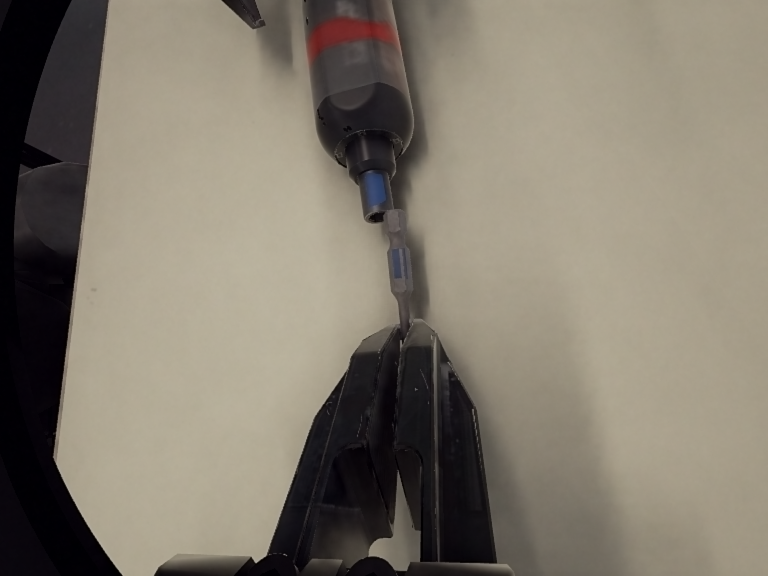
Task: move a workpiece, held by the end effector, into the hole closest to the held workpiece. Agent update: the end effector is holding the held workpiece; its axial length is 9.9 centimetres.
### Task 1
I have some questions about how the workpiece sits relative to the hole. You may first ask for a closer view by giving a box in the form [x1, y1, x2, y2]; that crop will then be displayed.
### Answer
[330, 140, 490, 300]
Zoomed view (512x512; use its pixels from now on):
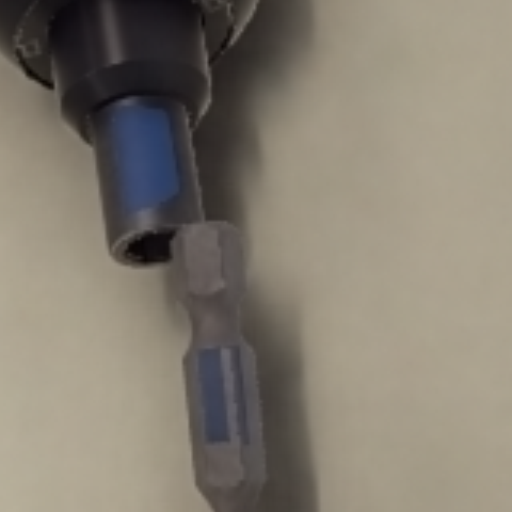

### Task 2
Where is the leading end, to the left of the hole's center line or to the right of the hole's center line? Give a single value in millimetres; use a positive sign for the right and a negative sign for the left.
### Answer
5

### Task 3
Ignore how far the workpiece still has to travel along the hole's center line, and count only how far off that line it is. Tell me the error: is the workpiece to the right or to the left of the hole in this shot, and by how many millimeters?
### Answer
To the right, 5 millimeters

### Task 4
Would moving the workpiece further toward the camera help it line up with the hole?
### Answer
No

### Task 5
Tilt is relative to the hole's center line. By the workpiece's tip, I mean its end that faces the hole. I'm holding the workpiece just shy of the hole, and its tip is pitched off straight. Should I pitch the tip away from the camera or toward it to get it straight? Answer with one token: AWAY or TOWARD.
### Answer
AWAY

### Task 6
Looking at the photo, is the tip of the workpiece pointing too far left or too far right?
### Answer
It's pointing too far right.

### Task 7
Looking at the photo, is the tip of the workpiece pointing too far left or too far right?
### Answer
It's pointing too far right.
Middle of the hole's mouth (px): [158, 248]
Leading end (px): [204, 227]
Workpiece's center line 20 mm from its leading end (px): [225, 428]
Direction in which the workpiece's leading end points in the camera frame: [-0.10, -0.99, 0.02]
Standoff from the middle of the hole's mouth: 1 mm
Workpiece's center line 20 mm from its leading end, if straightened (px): [236, 420]
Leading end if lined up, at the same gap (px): [159, 255]
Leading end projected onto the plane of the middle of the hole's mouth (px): [203, 219]
